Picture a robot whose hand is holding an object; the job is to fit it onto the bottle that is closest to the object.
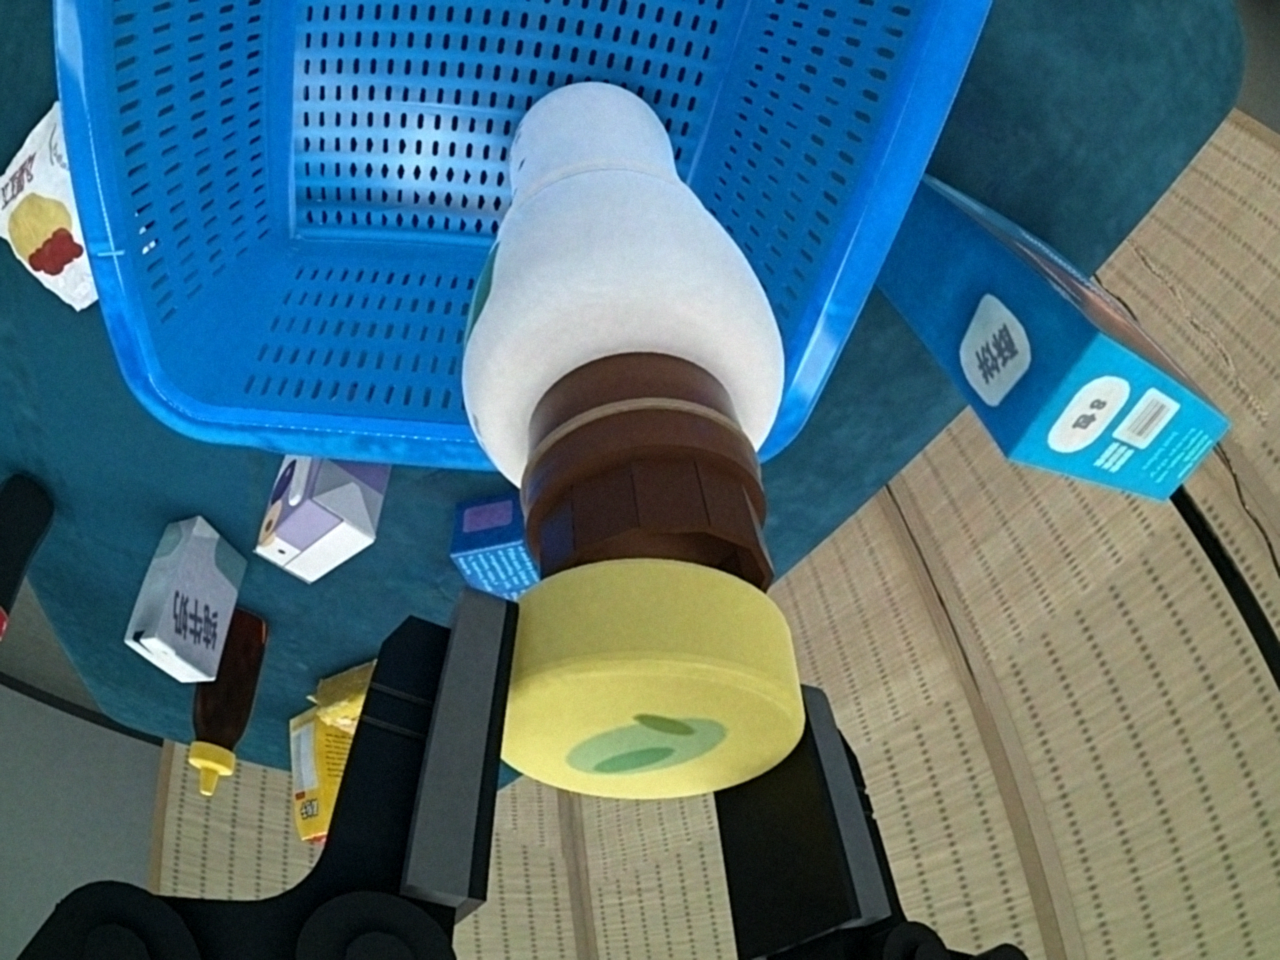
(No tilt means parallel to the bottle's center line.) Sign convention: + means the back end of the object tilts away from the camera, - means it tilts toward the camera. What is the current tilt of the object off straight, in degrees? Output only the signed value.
-7
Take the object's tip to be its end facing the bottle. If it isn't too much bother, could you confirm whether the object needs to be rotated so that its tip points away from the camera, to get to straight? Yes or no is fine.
No
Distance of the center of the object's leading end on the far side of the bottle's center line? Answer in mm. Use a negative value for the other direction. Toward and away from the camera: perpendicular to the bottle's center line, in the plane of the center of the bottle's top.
0
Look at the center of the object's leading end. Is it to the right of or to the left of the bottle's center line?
Left
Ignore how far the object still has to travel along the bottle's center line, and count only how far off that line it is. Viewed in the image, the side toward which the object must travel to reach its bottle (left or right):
Right
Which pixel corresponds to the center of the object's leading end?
(642, 651)
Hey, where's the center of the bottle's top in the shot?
(658, 598)
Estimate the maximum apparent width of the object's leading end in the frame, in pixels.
292
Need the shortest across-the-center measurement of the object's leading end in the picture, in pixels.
164
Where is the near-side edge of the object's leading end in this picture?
(628, 552)
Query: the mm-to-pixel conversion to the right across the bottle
6.9
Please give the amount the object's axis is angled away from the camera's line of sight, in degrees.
57
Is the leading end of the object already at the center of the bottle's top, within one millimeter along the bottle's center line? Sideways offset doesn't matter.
No
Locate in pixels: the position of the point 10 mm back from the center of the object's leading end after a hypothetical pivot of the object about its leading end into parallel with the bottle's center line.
(651, 718)
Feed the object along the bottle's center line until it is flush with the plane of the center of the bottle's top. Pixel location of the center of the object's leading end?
(636, 600)
